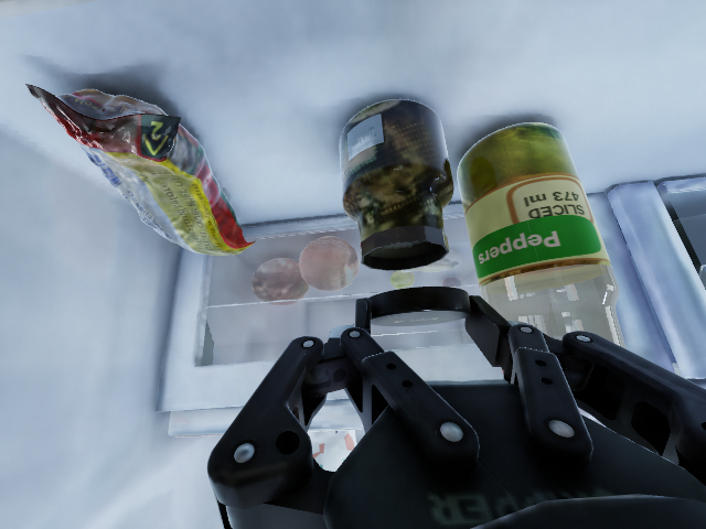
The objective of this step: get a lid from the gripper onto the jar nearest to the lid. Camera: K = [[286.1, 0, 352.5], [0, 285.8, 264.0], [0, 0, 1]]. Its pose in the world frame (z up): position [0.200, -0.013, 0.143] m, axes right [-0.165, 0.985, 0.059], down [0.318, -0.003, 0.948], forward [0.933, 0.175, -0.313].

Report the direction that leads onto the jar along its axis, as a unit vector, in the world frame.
[0.00, 0.00, -1.00]
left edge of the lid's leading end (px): (364,303)
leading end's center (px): (414,299)
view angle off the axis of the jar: 71°

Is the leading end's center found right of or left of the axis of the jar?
right

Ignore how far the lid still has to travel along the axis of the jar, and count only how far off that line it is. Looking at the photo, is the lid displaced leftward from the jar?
No
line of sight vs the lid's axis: 78°

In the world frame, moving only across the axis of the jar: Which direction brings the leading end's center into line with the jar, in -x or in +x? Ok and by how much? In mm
-x, 2.6 mm

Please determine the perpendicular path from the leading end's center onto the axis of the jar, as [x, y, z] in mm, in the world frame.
[-2.6, -4.4, 0.0]
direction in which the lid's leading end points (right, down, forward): [-0.04, -0.94, 0.33]
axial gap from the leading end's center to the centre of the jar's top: 24.8 mm
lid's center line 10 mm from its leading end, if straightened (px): (416,316)
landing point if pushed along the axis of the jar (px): (409,259)

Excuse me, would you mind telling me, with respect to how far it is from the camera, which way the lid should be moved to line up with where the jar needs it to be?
Nearer the camera

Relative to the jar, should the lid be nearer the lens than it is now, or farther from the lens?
Nearer
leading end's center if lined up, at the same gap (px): (408,298)
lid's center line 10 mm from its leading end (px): (416,316)
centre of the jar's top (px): (403,257)
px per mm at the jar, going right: 1.7
